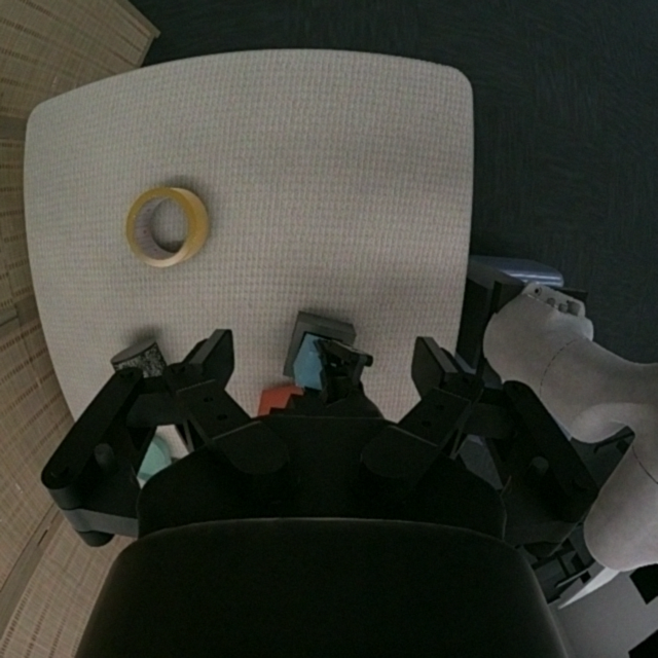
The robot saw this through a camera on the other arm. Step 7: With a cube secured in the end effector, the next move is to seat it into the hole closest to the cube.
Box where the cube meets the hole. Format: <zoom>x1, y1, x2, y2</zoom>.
<zoom>250, 290, 360, 400</zoom>
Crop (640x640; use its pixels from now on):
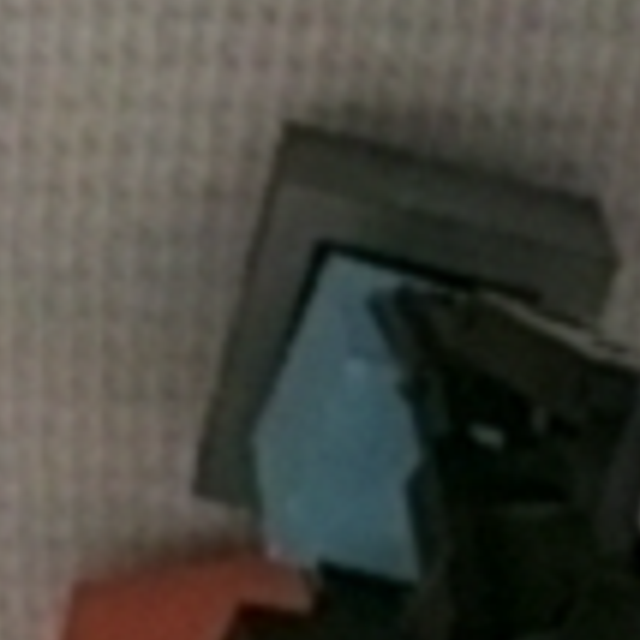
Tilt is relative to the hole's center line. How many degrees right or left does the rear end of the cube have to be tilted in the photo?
5° left.
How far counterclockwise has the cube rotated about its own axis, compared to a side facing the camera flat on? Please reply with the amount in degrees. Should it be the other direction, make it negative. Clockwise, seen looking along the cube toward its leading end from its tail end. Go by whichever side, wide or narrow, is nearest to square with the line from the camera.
-33
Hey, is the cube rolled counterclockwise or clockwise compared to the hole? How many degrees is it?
6 degrees clockwise
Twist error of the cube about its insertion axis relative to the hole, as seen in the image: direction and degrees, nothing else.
clockwise 6°
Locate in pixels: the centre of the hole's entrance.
(398, 368)
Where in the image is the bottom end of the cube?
(393, 377)
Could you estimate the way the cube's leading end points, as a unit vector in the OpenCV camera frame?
[-0.14, -0.41, 0.90]
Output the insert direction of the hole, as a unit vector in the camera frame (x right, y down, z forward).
[-0.05, -0.37, 0.93]
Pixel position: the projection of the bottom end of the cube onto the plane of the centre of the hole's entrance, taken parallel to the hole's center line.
(392, 368)
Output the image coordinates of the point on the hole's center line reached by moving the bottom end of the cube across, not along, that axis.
(398, 377)
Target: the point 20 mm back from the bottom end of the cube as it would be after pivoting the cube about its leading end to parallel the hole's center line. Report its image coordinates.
(394, 417)
